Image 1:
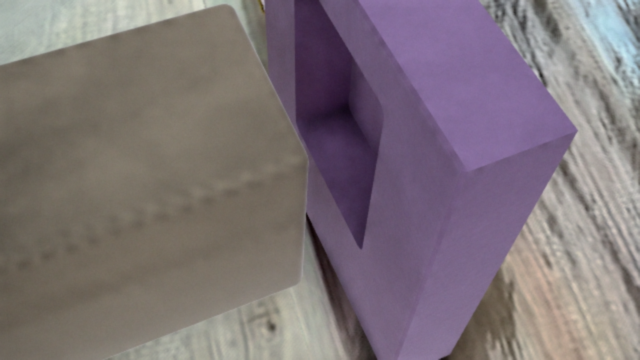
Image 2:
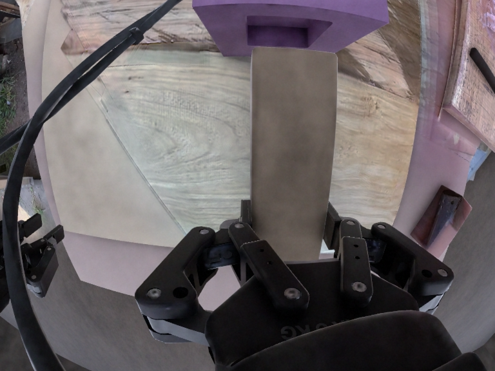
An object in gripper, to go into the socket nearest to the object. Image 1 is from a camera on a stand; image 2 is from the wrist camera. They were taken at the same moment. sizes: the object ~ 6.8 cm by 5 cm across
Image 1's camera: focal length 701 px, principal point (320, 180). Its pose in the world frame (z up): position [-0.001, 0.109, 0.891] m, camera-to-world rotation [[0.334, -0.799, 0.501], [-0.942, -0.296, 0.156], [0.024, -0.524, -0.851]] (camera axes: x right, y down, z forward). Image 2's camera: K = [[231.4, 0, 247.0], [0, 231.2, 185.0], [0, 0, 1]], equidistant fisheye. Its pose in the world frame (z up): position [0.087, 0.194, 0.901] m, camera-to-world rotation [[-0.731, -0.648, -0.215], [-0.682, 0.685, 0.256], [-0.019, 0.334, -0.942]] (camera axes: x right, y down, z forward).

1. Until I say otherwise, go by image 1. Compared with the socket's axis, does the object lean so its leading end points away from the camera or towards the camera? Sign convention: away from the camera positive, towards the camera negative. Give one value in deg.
0

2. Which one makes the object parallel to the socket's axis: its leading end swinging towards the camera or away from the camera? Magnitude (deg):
0°

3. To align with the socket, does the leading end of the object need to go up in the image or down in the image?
Up

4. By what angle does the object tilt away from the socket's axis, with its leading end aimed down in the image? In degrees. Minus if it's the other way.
0

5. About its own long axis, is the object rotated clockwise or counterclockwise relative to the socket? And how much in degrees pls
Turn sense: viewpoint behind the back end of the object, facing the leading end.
1° clockwise

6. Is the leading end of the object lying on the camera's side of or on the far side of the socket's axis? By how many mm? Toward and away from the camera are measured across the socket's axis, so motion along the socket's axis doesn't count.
0.4 mm to the far side
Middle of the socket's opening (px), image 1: (330, 119)
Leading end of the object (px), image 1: (272, 154)
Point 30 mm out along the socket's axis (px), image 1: (225, 154)
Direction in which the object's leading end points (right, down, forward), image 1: [0.92, -0.32, 0.24]
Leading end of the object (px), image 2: (287, 59)
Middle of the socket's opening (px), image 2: (283, 34)
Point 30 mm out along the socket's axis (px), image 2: (283, 74)
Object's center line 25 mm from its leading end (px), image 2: (286, 93)
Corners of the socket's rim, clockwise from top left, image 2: (244, 15), (334, 22), (307, 48), (247, 45)
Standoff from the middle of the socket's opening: 18.2 mm
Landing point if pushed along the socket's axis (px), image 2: (286, 35)
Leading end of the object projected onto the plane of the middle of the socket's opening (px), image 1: (334, 132)
